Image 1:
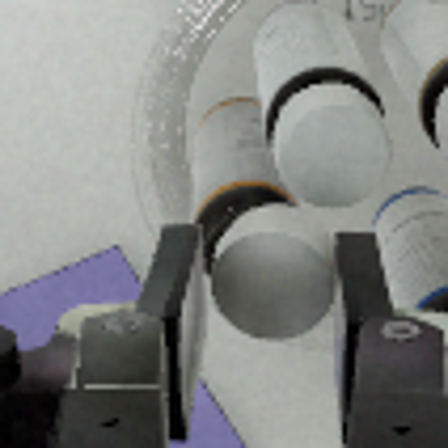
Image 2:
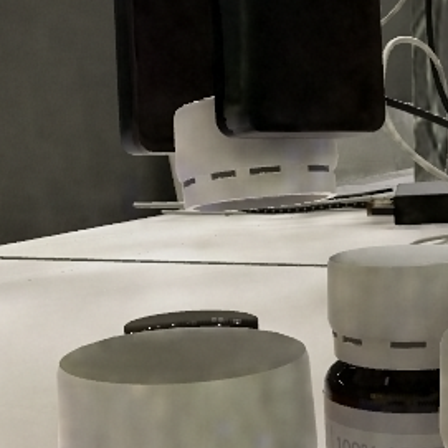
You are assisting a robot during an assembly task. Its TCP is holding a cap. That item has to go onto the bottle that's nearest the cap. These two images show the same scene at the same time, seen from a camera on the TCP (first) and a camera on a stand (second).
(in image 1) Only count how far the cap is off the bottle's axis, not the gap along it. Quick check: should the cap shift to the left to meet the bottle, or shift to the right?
It should shift to the left.
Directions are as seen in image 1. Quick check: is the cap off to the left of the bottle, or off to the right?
It's off to the right.
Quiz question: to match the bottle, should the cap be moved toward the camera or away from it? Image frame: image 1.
Away from it
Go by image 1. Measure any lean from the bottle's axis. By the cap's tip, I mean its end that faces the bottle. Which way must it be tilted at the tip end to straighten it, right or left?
left
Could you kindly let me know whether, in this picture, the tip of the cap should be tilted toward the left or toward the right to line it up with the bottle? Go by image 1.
The tip should be tilted toward the left.
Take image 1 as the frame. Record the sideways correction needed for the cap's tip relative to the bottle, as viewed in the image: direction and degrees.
Left, 9°
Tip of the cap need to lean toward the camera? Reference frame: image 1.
Yes
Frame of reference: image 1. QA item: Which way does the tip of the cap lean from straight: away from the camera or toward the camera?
The tip leans 4° away from the camera.
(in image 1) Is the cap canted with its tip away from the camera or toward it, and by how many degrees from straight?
Tip away from the camera, 4°
